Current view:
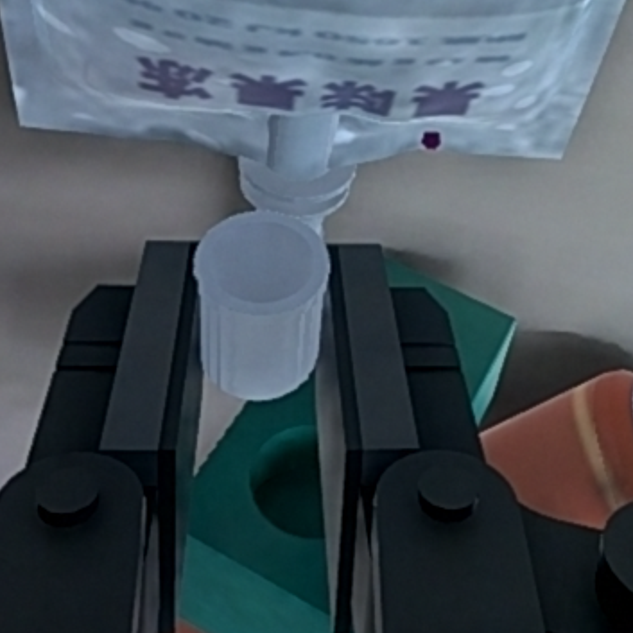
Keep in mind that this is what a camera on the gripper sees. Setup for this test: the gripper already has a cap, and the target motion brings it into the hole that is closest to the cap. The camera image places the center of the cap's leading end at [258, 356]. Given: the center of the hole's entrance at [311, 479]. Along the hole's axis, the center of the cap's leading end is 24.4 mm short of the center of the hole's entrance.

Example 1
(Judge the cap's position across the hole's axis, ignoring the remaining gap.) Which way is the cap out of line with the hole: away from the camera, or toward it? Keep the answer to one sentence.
It is out of line toward the camera.

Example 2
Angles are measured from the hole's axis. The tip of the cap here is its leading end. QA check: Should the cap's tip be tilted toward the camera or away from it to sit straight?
The tip should be tilted 2° toward the camera.

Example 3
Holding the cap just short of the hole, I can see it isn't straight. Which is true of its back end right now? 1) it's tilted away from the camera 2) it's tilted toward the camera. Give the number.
2
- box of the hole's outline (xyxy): [249, 425, 373, 539]
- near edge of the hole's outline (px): [303, 538]
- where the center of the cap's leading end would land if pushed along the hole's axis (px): [242, 475]

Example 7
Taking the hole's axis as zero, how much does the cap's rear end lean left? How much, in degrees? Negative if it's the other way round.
+4

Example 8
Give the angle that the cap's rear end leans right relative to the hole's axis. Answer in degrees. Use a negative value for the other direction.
-4
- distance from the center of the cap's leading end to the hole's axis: 0.91 cm
